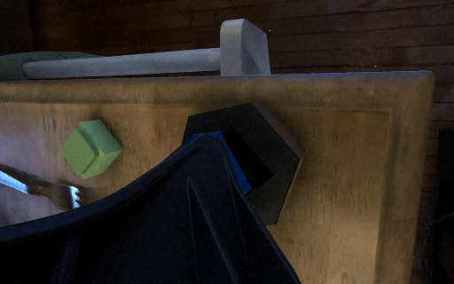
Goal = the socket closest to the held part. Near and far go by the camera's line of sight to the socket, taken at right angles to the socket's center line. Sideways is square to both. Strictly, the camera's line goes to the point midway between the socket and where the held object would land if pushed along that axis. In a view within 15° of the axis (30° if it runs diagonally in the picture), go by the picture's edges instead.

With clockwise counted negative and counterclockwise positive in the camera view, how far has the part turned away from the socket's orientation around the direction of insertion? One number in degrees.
-7°
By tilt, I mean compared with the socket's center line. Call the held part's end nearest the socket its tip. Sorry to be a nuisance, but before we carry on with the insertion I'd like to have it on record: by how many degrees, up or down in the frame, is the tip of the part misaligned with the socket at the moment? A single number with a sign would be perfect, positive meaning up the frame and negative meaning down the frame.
-8°
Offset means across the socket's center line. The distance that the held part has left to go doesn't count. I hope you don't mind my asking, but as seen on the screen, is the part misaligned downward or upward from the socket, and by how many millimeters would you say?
Upward, 2 mm
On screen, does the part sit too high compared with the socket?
Yes
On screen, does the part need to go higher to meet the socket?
No
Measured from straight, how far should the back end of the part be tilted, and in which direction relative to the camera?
8°, toward the camera
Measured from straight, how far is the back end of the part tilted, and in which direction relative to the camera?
8°, away from the camera
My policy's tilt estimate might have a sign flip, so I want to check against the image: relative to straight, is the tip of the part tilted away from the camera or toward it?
The tip is tilted toward the camera.
